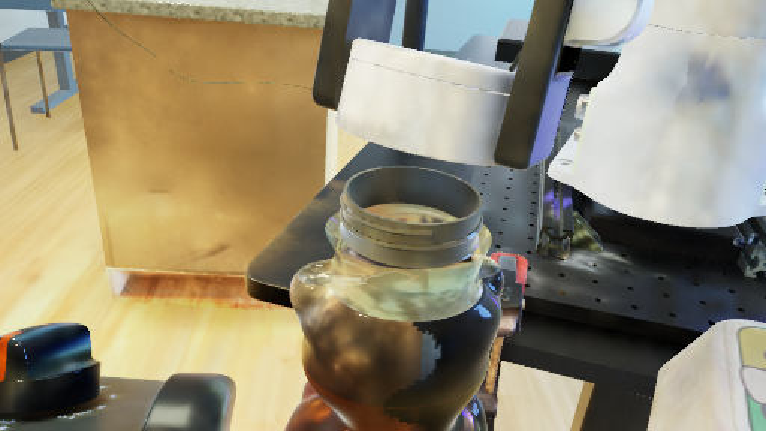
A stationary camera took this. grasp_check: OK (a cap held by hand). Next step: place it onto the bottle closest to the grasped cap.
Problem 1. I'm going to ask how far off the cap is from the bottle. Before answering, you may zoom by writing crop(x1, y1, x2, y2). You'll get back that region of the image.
crop(290, 0, 550, 260)
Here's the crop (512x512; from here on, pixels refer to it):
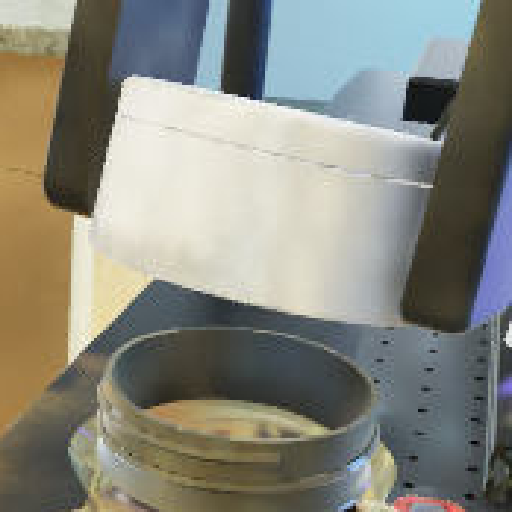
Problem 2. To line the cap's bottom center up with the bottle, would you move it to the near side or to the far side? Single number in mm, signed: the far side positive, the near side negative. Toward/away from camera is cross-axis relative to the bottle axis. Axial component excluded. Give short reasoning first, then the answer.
Bottom at [259, 276], bottle at [241, 378]
Gap along the axis ≈ 12.7 mm
Pushed straight on, it lands at [248, 374]
Its miss has a component of 4.7 px to the far side
Scale that way ≈ 3.38 px/mm
Offset = 4.7 / 3.38 = 1.4 mm
Answer: -1.4
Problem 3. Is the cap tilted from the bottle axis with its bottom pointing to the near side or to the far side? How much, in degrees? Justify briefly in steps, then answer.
If it were straight, the cap would be seen about 71° from end-on
It's seen about 81° from end-on
Its upper end leans 81 - 71 = 10° to the far side, so its bottom points to the near side
Answer: 10° to the near side
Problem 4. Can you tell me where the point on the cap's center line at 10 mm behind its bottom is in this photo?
[279, 191]
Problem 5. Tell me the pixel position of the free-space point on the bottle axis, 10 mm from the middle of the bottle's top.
[250, 300]
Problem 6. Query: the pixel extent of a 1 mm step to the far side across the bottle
3.4
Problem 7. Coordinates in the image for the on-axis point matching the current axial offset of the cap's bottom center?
[252, 279]
